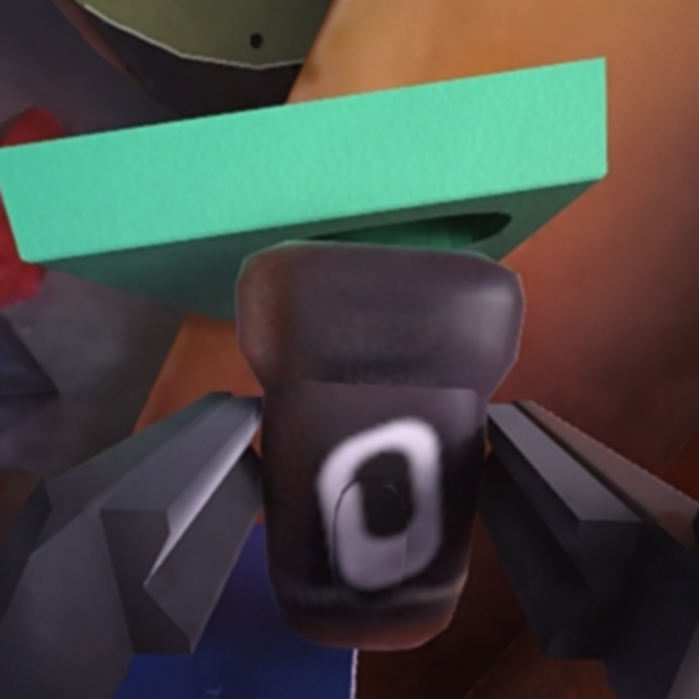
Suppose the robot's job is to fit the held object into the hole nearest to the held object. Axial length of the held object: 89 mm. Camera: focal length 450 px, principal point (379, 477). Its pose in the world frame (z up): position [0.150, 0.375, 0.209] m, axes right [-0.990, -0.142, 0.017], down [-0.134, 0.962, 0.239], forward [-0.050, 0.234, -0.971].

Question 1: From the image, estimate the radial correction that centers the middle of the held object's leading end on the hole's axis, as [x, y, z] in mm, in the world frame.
[-2.0, -0.6, -25.3]

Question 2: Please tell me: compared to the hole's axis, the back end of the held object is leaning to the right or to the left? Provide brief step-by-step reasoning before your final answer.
Leading end at (383, 249)
50 mm back along its center line: (370, 492)
If it were straight, that would be at (415, 501)
The difference has a component of 44.1 px to the left
At about 4.5 px/mm, that's 44.1 / 4.5 = 9.8 mm
Its back end leans asin(9.8 / 50) = 11° that way, so its leading end points to the right
So: Left

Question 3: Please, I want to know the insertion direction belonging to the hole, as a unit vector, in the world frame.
[0.28, -0.96, 0.00]

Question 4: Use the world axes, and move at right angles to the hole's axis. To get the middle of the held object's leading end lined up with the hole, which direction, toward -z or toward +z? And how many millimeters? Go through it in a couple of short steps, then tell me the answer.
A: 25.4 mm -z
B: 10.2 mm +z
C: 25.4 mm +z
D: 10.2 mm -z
Move to the right ≈ 0.6 mm, along [-0.96, -0.28, 0.06]
Move away from the viewer ≈ 25.4 mm, along [-0.06, -0.02, -1.00]
z: 0.6 × 0.06 + 25.4 × -1.0 = -25.4 mm
So: A

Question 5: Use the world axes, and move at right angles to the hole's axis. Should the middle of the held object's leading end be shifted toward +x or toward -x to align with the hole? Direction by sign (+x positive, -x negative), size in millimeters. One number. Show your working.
Move to the right ≈ 0.6 mm, along [-0.96, -0.28, 0.06]
Move away from the viewer ≈ 25.4 mm, along [-0.06, -0.02, -1.00]
x: 0.6 × -0.96 + 25.4 × -0.06 = -2.1 mm
So: -2.1

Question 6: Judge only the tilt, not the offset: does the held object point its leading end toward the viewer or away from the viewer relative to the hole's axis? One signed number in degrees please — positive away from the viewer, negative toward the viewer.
-7

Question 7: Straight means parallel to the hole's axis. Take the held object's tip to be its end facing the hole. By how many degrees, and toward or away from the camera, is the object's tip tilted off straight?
7 degrees, toward the camera.

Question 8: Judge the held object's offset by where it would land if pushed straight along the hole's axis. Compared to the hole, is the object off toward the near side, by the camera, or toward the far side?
Toward the near side, 25.4 mm.

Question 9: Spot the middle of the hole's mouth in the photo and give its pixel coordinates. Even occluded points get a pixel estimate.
(385, 243)

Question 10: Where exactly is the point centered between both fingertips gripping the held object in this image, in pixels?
(371, 442)

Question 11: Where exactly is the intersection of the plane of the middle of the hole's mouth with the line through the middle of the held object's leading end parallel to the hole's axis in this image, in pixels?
(378, 209)

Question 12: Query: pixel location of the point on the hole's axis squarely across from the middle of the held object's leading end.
(389, 274)

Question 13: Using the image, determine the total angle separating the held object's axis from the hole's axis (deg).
13 degrees
